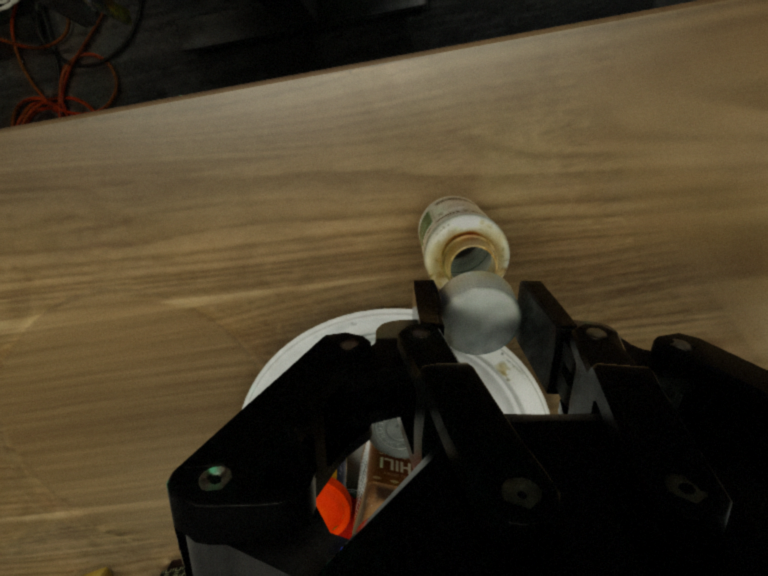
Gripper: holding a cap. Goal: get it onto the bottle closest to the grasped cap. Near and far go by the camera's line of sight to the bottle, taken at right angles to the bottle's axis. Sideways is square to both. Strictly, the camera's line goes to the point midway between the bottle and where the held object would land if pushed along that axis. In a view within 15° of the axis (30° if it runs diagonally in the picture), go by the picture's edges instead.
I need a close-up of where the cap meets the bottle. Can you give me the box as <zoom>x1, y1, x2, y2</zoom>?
<zoom>360, 190, 560, 390</zoom>
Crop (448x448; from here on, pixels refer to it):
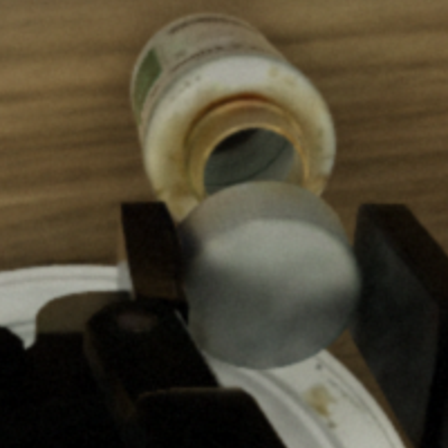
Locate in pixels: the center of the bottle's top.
(253, 176)
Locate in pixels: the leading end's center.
(255, 258)
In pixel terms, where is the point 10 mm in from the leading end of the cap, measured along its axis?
(268, 294)
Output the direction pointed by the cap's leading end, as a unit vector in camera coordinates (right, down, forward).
[-0.02, -0.48, 0.87]
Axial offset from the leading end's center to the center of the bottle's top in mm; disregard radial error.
53.9 mm
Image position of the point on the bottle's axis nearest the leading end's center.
(304, 270)
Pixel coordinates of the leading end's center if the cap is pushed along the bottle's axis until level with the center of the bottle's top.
(216, 167)
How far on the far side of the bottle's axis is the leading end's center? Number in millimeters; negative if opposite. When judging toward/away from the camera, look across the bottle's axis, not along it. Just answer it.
-5.1
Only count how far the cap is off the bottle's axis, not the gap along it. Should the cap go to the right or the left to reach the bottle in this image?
The right
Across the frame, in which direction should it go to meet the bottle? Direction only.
right
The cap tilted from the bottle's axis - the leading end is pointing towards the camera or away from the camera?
Towards
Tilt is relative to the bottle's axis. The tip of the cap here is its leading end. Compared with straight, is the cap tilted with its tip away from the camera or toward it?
It's tilted with its tip toward the camera.
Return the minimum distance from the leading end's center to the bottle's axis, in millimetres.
7.8 mm
